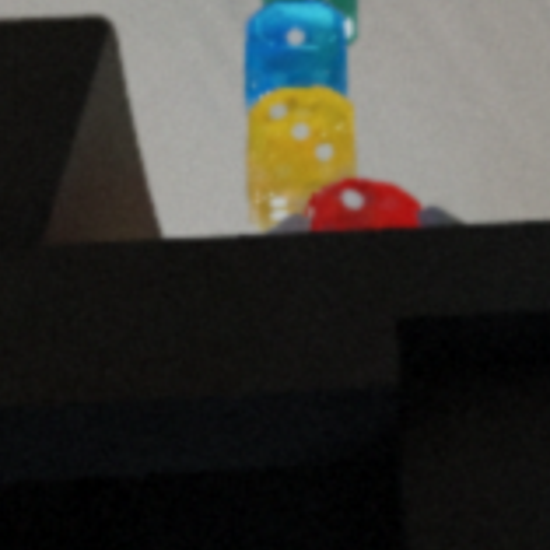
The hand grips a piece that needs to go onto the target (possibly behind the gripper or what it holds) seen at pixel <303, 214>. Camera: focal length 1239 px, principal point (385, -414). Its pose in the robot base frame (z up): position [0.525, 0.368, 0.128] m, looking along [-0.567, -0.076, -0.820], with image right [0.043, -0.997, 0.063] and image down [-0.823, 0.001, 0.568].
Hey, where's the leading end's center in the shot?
(359, 217)
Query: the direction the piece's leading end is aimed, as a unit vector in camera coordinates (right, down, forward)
[-0.05, -0.38, 0.92]
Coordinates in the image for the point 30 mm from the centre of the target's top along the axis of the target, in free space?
(305, 488)
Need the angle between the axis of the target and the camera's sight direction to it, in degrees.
61 degrees
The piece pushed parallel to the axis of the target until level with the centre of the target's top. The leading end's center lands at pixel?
(357, 184)
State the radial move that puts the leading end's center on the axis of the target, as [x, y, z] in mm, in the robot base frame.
[-6.4, 6.7, 0.0]
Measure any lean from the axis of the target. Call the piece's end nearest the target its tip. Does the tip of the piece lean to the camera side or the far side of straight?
It leans to the far side, by 12°.
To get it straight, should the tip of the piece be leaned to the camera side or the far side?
Lean it 12° to the camera side.
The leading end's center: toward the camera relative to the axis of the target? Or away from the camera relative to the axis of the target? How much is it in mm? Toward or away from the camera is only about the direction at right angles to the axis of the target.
toward, 6 mm
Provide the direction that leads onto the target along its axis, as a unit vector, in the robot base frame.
[0.00, 0.00, -1.00]
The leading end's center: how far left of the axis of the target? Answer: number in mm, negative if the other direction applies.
-7
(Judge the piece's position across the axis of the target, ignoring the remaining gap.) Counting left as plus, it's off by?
-7 mm
